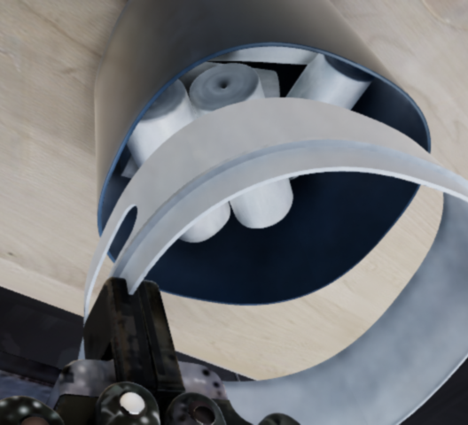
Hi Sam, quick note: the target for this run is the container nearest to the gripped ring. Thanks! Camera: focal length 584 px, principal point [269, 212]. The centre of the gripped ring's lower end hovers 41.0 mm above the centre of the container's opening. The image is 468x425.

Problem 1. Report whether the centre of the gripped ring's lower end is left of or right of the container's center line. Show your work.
Leading end at [274, 265], container at [269, 197]
Gap along the axis ≈ 41.0 mm
Pushed straight in, it lands at [249, 193]
Its miss has a component of 17.2 px left
Scale that way ≈ 2.41 px/mm
Offset = 17.2 / 2.41 = 7.1 mm
=> Left
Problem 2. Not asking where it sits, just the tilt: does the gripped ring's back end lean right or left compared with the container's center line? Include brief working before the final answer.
Leading end at [274, 265]
30 mm back along its center line: [302, 326]
If it were straight, that would be at [297, 332]
The difference has a component of 6.7 px right
At about 3.1 px/mm, that's 6.7 / 3.1 = 2.2 mm
Its back end leans asin(2.2 / 30) = 4° that way, so its leading end points left
=> Right
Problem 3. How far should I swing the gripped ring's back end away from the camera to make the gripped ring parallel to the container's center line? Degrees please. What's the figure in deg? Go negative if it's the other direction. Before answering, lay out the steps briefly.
Leading end at [274, 265]
30 mm back along its center line: [302, 326]
If it were straight, that would be at [297, 332]
The difference has a component of 3.3 px closer to the camera
At about 1.76 px/mm, that's 3.3 / 1.76 = 1.9 mm
Its back end leans asin(1.9 / 30) = 4° that way, so its leading end points farther from the camera
=> 4
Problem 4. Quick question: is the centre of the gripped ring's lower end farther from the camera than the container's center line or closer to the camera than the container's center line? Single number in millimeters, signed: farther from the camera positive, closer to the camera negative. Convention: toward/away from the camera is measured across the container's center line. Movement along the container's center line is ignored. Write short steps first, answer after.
Leading end at [274, 265], container at [269, 197]
Gap along the axis ≈ 41.0 mm
Pushed straight in, it lands at [249, 193]
Its miss has a component of 11.0 px closer to the camera
Scale that way ≈ 1.77 px/mm
Offset = 11.0 / 1.77 = 6.2 mm
=> -6.2
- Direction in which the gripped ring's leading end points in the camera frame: [-0.30, -0.59, 0.75]
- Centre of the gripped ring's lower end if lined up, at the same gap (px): [296, 269]
